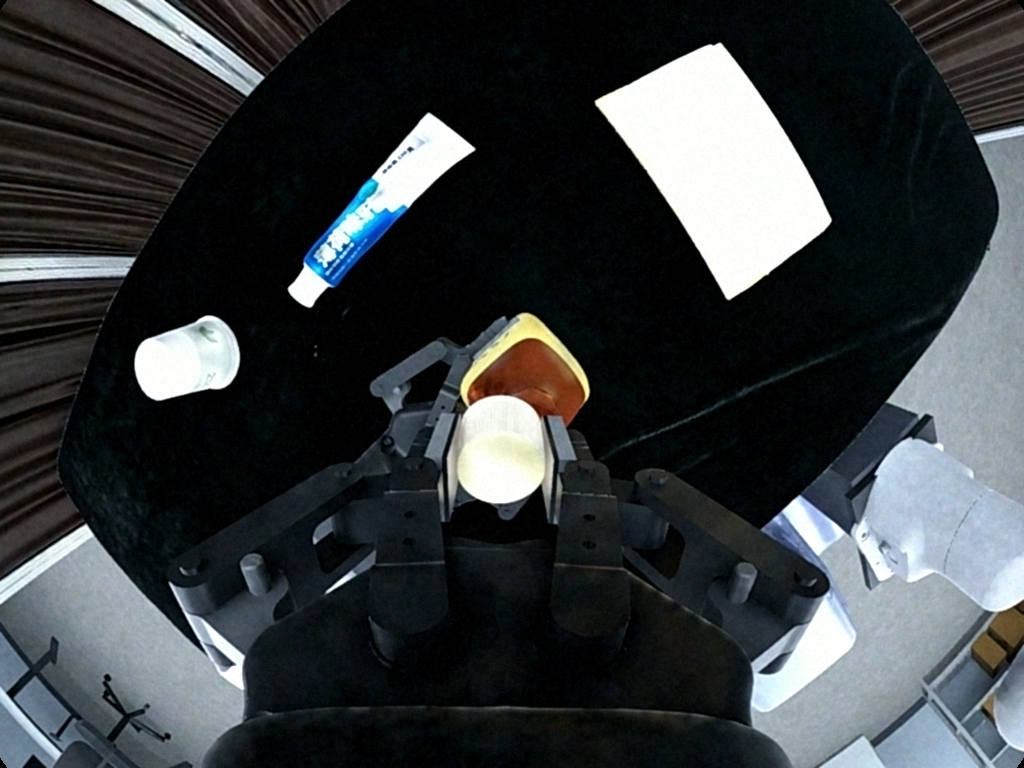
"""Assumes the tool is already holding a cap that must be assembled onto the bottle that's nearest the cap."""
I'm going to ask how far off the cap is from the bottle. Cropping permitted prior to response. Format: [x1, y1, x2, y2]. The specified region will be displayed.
[360, 320, 590, 550]
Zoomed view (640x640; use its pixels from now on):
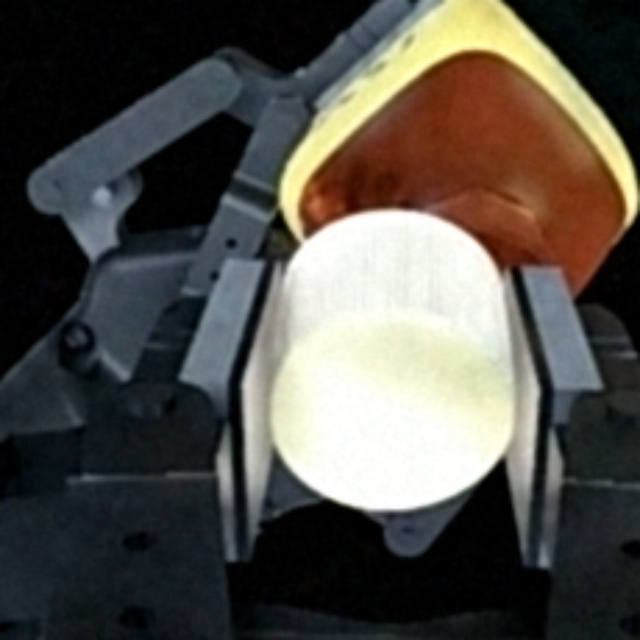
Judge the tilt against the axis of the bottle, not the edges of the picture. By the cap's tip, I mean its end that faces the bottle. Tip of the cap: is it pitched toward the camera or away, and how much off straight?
Toward, 13°
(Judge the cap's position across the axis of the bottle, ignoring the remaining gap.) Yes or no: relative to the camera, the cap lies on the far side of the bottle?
No
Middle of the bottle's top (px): [481, 304]
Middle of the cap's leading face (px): [394, 308]
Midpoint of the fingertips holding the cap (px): [390, 354]
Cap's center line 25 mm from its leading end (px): [392, 419]
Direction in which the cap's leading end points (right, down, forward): [-0.01, -0.43, 0.90]
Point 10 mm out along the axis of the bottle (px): [484, 326]
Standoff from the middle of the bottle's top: 11.4 mm
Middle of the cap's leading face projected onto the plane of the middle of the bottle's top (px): [396, 283]
